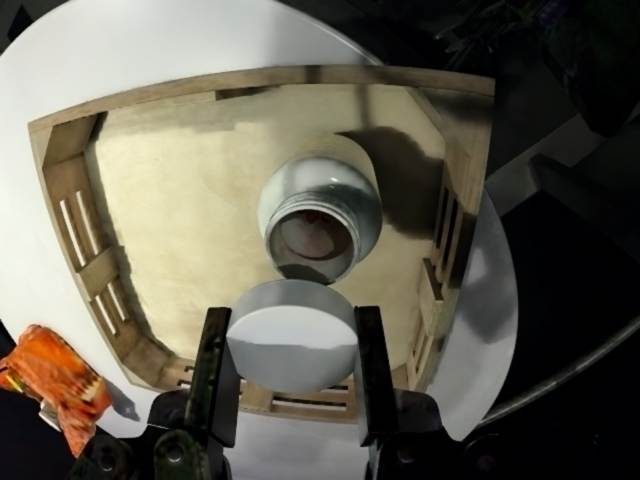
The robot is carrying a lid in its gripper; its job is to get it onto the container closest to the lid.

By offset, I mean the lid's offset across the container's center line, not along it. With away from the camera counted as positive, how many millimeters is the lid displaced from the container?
11.8 mm
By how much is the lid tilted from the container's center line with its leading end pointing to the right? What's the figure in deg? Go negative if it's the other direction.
-7.9
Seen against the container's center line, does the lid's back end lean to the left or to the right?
Right
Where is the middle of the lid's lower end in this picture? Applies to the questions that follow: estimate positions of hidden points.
x=293, y=329
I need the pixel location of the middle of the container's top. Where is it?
x=310, y=248
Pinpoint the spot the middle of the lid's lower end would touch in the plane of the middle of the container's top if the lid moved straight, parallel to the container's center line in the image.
x=307, y=275
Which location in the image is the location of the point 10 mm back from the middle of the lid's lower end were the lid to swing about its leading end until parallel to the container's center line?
x=287, y=353
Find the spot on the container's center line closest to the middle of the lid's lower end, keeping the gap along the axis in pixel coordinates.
x=295, y=301
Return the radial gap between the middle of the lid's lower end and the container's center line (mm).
11.9
